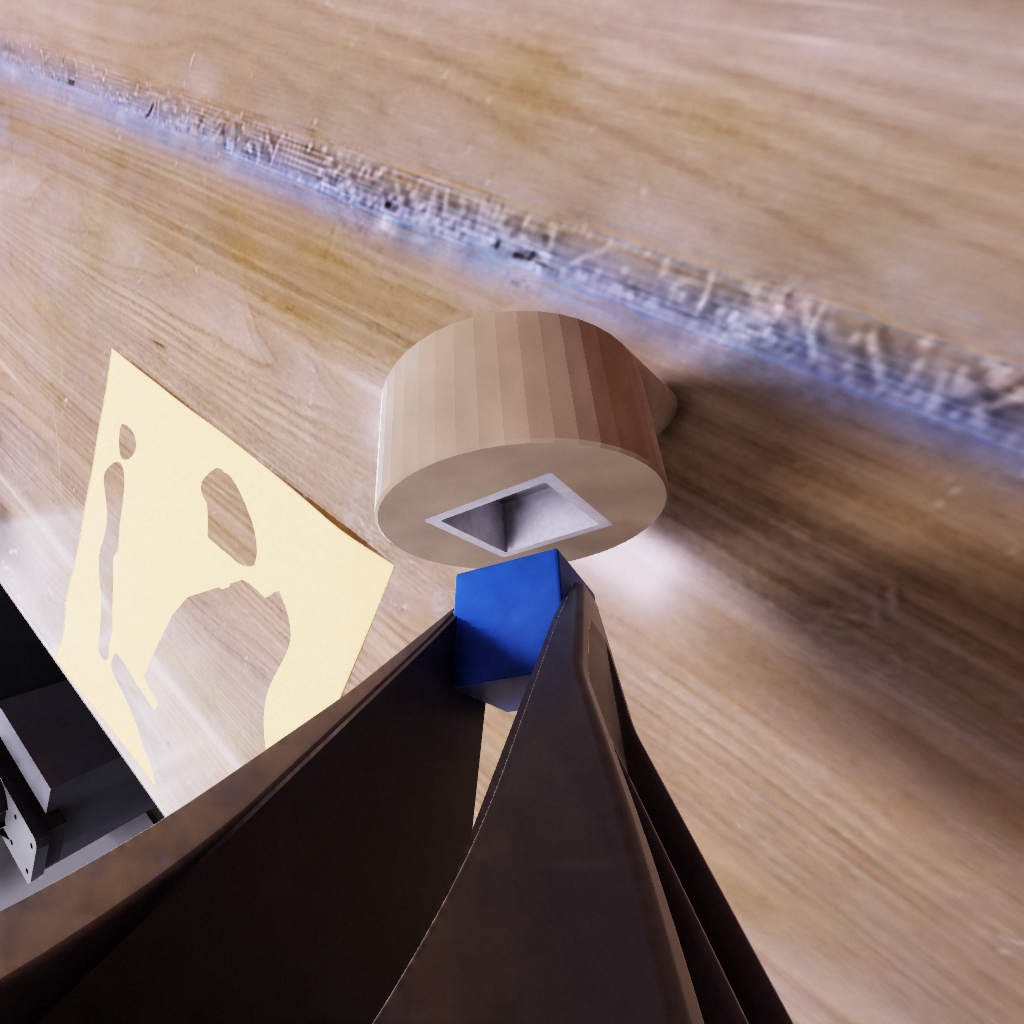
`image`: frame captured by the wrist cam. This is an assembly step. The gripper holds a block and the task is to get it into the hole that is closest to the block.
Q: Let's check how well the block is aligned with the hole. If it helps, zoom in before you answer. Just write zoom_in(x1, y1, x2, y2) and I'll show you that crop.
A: zoom_in(420, 400, 690, 670)
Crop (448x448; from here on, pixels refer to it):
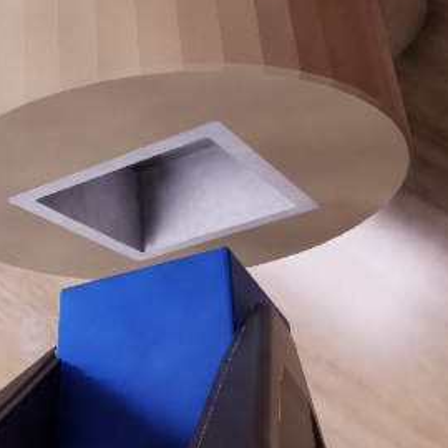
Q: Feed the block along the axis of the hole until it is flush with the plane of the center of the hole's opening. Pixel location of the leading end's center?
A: [171, 217]
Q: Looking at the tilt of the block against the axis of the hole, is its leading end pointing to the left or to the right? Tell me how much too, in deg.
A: Right, 3°
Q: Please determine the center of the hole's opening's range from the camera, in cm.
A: 11.3 cm
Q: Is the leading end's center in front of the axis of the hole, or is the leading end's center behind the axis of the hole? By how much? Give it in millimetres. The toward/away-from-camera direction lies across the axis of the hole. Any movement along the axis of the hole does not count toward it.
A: Behind, 5.0 mm
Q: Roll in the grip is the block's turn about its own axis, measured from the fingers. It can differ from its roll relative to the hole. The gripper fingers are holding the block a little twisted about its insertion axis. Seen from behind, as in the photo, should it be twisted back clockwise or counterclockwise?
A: Clockwise
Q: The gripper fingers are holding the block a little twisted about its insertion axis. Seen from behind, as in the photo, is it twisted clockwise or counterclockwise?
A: Counterclockwise
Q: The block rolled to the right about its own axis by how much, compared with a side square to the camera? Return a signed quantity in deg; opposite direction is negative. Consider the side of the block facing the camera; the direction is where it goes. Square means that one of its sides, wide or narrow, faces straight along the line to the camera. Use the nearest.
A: -24
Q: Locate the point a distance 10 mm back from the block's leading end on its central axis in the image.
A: [181, 371]
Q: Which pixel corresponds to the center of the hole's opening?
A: [170, 203]
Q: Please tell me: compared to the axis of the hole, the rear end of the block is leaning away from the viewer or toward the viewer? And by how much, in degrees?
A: Toward, 10°
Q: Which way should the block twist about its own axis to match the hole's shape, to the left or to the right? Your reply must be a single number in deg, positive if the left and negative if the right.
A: +7
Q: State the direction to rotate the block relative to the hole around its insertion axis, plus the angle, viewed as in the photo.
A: counterclockwise, 7°
